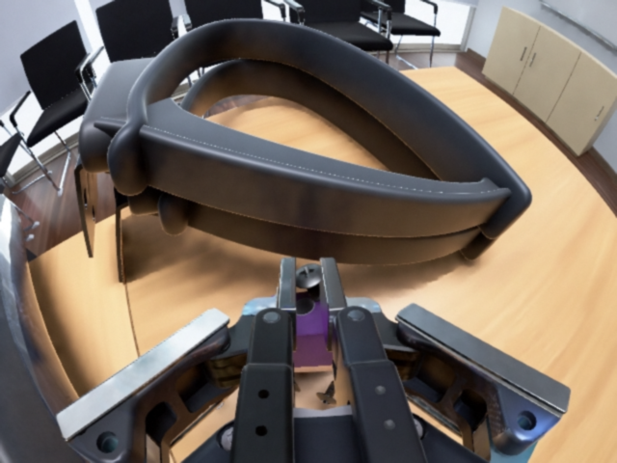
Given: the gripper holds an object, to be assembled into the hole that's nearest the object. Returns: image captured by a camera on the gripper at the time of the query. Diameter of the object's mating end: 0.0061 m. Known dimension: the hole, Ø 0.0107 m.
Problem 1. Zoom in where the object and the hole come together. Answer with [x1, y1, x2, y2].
[280, 240, 380, 340]
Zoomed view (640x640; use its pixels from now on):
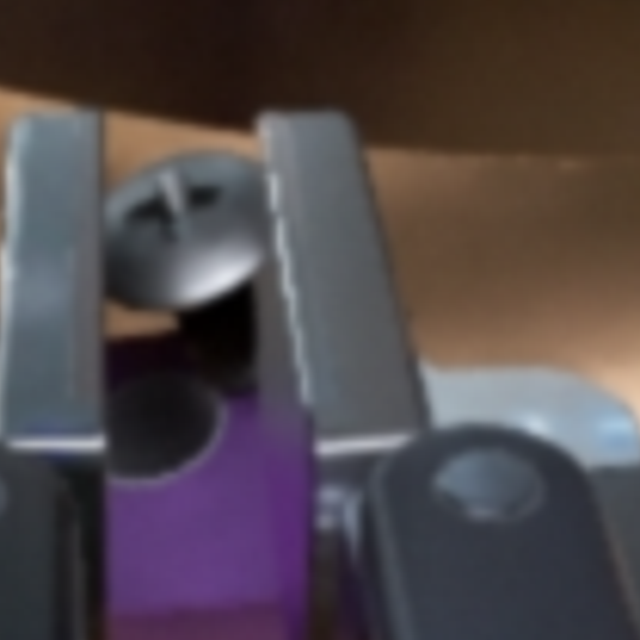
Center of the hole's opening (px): (152, 427)
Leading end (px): (242, 371)
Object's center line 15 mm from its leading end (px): (187, 238)
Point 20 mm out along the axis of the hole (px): (68, 234)
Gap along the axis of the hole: 2.1 mm
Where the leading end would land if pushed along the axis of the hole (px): (249, 390)
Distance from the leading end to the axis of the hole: 7.9 mm
